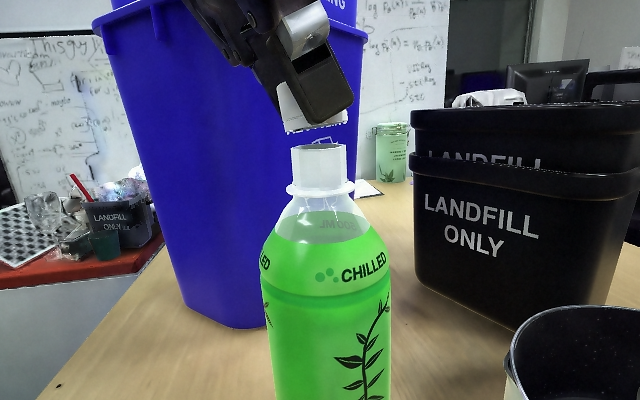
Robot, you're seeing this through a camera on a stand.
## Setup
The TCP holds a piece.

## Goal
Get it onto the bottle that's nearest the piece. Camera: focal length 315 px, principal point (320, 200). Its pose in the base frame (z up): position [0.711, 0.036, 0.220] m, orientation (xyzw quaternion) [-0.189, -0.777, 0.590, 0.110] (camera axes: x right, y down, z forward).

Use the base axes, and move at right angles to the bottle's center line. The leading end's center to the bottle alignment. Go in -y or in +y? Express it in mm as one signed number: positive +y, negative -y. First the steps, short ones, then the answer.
Move right ≈ 0.4 mm, along [-0.91, 0.41, 0.00]
Move away from the camera ≈ -8.2 mm, along [-0.41, -0.91, 0.00]
y: 0.4 × 0.41 + -8.2 × -0.91 = 7.6 mm
So: 7.6
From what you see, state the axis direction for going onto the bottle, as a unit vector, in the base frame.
[0.00, 0.00, -1.00]
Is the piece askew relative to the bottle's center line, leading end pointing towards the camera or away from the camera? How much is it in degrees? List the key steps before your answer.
If it were straight, the piece would be seen about 87° from end-on
It's seen about 92° from end-on
Its top leans 92 - 87 = 5° away from the camera, so its leading end points towards the camera
So: Towards, 5 degrees
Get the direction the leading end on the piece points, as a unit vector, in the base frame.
[-0.08, 0.14, -0.99]
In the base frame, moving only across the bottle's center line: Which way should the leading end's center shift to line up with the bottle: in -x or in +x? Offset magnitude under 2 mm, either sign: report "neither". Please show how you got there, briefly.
Move right ≈ 0.4 mm, along [-0.91, 0.41, 0.00]
Move away from the camera ≈ -8.2 mm, along [-0.41, -0.91, 0.00]
x: 0.4 × -0.91 + -8.2 × -0.41 = 3.0 mm
So: +x
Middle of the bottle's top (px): (318, 146)
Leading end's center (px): (316, 126)
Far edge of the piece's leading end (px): (317, 128)
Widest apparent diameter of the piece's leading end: 64 px
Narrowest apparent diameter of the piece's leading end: 3 px
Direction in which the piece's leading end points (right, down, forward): [0.18, 0.97, 0.19]
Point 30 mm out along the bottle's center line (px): (314, 75)
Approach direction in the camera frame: [0.05, 0.96, 0.28]
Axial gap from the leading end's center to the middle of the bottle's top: 8.2 mm
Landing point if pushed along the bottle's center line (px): (317, 144)
